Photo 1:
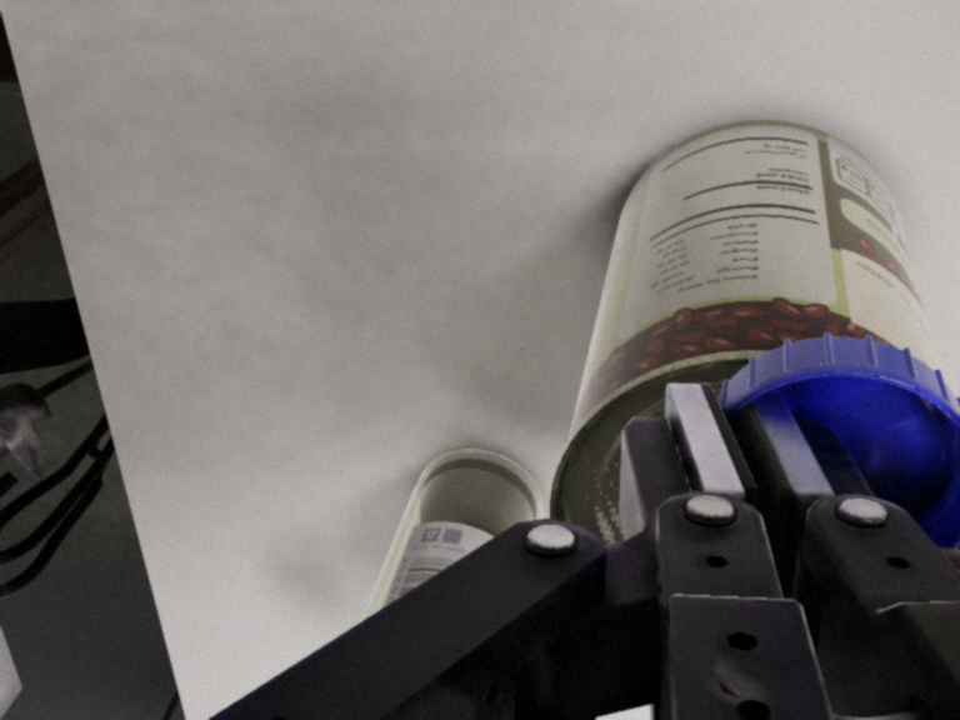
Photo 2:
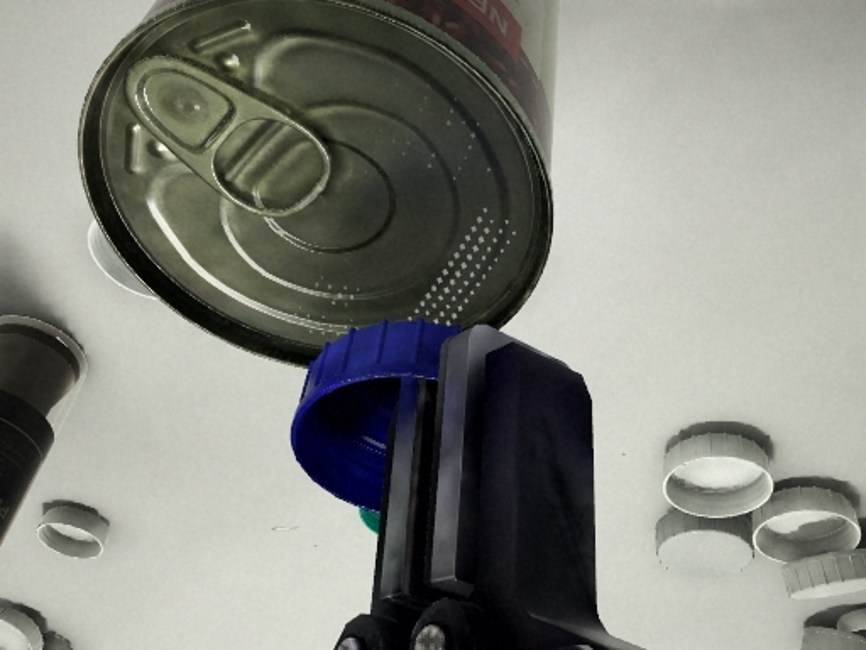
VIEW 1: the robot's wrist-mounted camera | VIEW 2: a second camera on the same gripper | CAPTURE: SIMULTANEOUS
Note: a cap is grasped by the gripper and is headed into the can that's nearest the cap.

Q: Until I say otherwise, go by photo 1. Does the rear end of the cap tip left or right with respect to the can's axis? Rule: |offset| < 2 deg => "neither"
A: neither

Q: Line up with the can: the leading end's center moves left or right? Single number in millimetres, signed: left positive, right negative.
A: 13

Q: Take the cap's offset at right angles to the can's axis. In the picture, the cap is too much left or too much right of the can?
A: Too much right

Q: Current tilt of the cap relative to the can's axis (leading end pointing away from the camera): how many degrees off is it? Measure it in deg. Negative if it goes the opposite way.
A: 2

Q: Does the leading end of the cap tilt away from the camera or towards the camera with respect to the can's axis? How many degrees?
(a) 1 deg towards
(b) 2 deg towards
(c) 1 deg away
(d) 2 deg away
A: d

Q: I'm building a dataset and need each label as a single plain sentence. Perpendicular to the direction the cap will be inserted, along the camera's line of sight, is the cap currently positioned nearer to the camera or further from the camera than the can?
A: It is positioned nearer to the camera.

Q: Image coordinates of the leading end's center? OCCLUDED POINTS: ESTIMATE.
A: (831, 441)

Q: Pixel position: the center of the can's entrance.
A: (754, 533)

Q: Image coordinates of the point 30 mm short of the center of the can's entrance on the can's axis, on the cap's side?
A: (754, 661)

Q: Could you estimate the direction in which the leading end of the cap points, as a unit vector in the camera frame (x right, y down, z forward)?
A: [0.22, -0.51, 0.83]

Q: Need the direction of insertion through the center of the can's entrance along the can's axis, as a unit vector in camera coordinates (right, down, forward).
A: [0.21, -0.54, 0.81]

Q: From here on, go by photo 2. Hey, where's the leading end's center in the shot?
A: (421, 396)

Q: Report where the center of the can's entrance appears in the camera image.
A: (313, 217)

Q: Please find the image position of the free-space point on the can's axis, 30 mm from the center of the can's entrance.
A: (265, 358)

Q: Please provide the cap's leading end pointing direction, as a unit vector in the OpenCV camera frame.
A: [0.09, -0.73, 0.68]

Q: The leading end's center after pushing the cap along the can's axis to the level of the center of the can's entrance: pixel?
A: (431, 342)

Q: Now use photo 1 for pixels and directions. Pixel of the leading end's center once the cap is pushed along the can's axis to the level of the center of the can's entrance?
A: (827, 395)

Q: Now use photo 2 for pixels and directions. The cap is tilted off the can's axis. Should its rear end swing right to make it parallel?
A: No

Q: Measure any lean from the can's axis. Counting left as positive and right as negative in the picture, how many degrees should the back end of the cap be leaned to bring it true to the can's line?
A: 2°
